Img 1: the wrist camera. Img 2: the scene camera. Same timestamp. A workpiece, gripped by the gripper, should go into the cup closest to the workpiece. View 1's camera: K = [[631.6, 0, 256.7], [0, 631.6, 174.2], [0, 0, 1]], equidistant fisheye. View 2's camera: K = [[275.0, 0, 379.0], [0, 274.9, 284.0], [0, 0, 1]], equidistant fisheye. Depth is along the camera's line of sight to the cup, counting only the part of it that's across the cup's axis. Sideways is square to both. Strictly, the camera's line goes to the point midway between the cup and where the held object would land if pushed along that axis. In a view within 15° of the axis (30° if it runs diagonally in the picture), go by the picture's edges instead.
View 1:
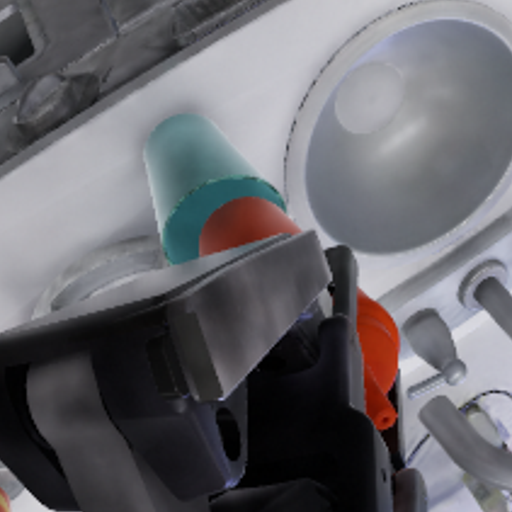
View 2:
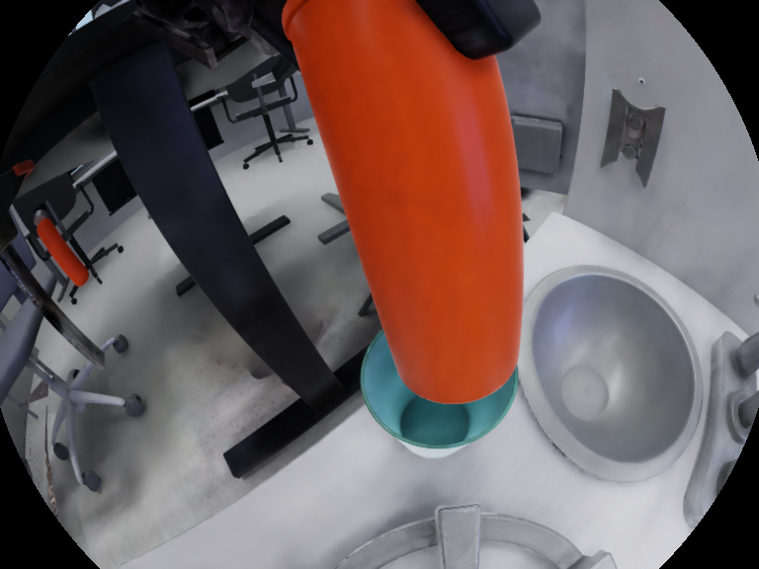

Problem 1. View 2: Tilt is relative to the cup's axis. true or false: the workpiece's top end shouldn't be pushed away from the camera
true
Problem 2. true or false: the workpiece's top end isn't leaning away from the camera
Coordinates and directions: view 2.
false
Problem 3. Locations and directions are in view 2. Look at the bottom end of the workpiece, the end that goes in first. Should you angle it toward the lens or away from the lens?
away
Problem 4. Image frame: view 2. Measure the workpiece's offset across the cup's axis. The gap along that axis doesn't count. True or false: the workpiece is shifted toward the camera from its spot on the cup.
False
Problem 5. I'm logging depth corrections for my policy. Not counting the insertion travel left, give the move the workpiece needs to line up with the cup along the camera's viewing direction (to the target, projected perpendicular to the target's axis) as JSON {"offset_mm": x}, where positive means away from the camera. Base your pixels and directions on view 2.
{"offset_mm": -2.1}
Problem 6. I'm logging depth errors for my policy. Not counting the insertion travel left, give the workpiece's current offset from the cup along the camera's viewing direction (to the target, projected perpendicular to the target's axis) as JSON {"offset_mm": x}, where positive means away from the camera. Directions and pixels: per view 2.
{"offset_mm": 2.1}
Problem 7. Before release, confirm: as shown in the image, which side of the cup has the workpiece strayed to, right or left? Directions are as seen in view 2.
Right
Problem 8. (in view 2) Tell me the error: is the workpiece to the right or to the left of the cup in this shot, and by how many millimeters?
To the right, 4.4 millimeters
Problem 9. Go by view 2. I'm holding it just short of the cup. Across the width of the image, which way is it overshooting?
To the right.
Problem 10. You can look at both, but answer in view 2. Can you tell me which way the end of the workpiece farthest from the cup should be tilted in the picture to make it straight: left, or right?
Right
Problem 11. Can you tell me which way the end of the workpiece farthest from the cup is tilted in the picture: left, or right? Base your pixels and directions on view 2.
Left
